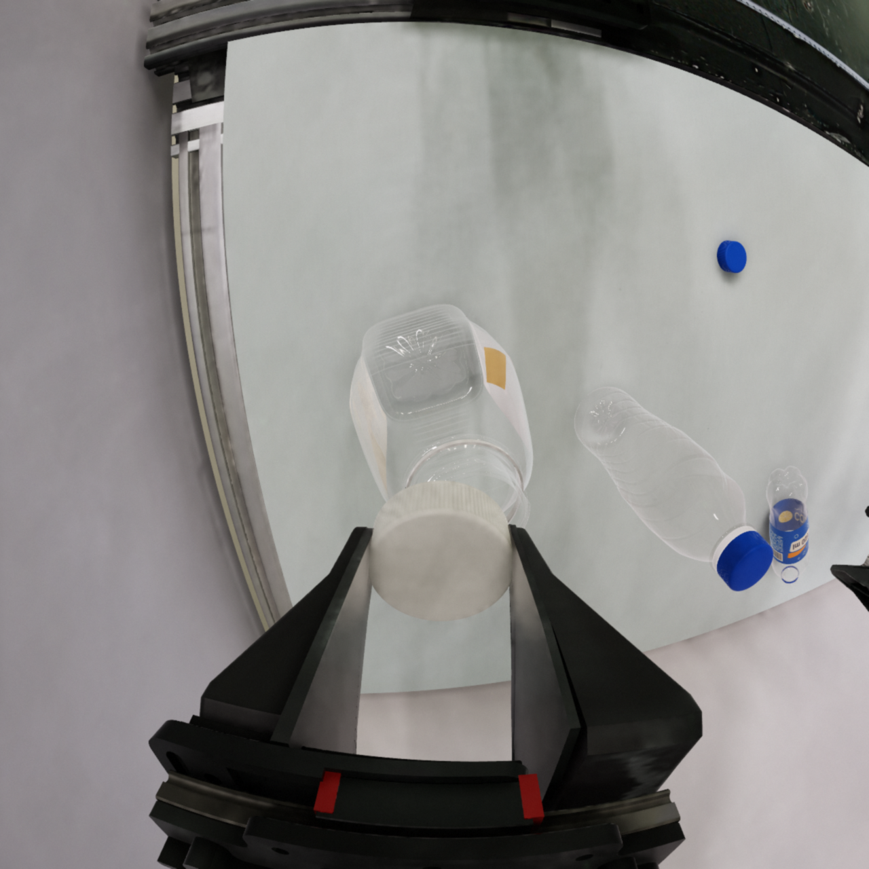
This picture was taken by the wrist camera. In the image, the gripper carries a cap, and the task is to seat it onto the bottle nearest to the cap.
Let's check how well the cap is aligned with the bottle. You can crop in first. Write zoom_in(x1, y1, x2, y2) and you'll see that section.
zoom_in(250, 390, 550, 690)
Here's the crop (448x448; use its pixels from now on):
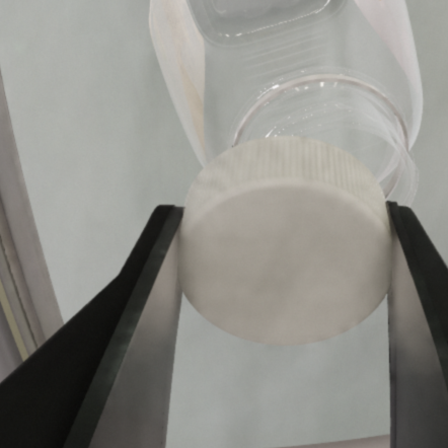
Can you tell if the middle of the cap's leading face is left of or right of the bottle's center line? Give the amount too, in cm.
Left, 1.1 cm
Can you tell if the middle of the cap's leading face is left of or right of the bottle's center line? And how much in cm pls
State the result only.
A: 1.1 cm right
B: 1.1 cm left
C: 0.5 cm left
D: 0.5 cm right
B
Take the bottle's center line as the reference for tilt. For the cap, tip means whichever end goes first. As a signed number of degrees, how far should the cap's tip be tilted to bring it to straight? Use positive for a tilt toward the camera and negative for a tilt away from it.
+2.6°
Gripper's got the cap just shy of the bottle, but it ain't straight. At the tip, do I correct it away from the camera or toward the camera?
Toward
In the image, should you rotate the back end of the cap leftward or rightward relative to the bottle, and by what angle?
Rightward, 6.6°
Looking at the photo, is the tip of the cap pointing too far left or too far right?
It's pointing too far right.
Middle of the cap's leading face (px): [285, 224]
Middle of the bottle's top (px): [333, 197]
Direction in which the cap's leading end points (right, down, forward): [0.02, -0.38, 0.92]
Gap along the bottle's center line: 0.6 cm
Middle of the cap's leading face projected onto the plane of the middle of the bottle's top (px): [282, 208]
